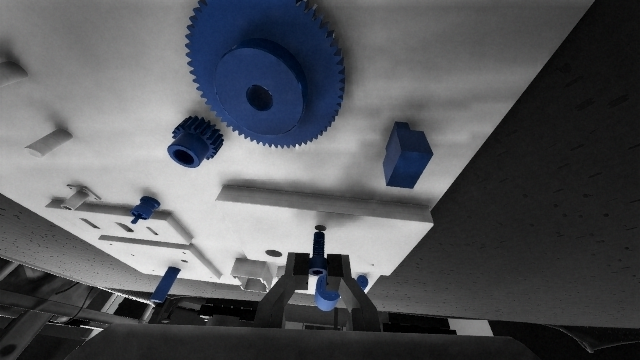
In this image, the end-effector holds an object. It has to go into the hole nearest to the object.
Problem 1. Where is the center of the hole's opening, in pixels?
(320, 228)
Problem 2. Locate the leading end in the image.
(319, 233)
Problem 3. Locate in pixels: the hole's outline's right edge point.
(326, 229)
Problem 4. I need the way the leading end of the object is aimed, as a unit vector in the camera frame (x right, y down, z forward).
[0.03, -0.68, 0.74]
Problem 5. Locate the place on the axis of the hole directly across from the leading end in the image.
(320, 233)
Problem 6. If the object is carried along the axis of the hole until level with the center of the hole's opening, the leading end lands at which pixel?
(319, 229)
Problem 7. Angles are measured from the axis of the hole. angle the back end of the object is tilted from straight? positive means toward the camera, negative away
+5°
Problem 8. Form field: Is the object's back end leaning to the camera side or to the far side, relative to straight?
The back end leans 5° to the camera side.
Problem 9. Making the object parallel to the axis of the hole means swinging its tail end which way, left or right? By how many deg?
Left, 4°
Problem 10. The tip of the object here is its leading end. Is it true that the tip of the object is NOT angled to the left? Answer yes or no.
no
